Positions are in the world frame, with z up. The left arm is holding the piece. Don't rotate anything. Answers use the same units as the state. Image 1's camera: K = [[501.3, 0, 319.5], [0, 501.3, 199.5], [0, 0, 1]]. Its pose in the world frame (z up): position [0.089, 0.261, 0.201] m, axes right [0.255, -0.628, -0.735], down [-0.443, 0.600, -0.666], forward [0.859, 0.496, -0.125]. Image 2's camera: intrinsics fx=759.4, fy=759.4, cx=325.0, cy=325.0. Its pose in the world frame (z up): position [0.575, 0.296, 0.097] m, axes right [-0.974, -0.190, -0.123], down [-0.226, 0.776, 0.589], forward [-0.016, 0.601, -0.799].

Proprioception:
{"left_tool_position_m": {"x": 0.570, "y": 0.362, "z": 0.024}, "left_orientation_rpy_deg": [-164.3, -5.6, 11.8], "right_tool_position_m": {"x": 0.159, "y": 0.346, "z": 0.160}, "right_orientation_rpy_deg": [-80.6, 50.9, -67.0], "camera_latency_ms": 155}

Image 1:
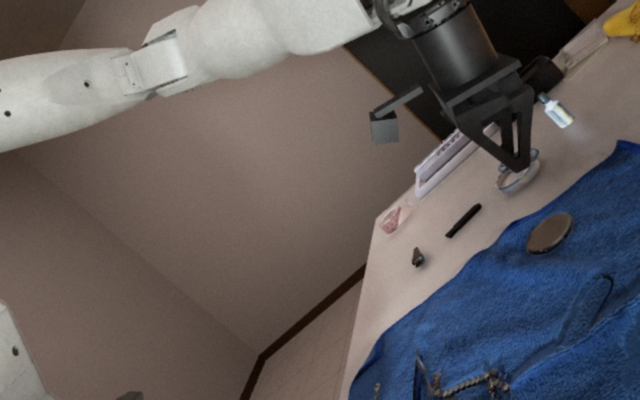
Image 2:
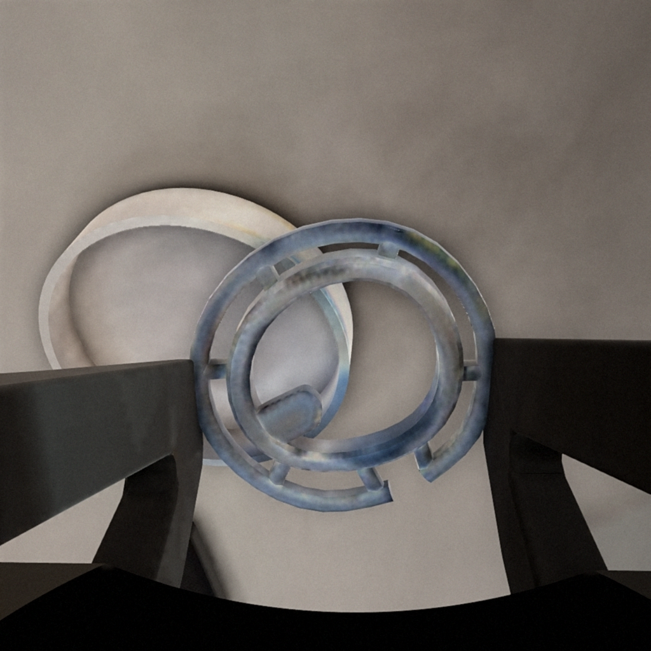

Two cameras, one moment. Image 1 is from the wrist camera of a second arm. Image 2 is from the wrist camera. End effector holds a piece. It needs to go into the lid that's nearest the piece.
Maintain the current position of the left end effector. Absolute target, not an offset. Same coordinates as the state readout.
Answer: {"x": 0.570, "y": 0.362, "z": 0.024}

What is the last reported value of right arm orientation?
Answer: [-80.6, 50.9, -67.0]
